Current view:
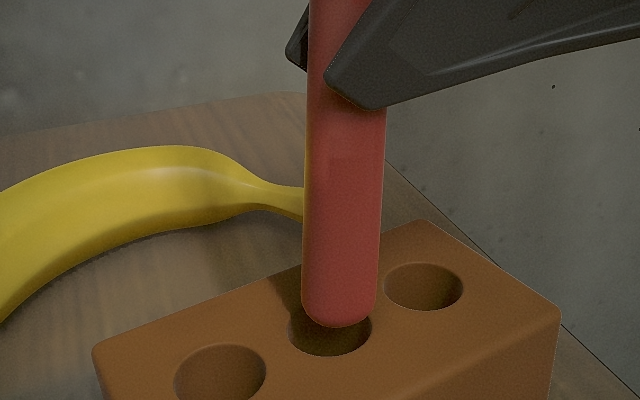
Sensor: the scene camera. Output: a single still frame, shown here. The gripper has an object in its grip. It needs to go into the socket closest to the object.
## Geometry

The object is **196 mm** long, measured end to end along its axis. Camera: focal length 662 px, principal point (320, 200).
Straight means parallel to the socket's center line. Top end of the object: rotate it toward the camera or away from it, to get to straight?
Toward
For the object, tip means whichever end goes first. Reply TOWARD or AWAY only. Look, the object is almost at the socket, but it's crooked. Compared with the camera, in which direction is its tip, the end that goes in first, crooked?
TOWARD
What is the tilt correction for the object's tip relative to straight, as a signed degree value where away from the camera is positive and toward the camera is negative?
+3°
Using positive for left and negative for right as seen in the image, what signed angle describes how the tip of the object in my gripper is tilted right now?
2°
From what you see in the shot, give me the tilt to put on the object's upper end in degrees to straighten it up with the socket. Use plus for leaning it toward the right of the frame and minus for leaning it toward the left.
-2°
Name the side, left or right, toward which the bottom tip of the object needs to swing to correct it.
right
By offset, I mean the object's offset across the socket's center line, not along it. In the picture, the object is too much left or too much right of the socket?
Too much right
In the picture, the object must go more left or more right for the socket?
More left
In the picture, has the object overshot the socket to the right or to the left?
It has overshot to the right.
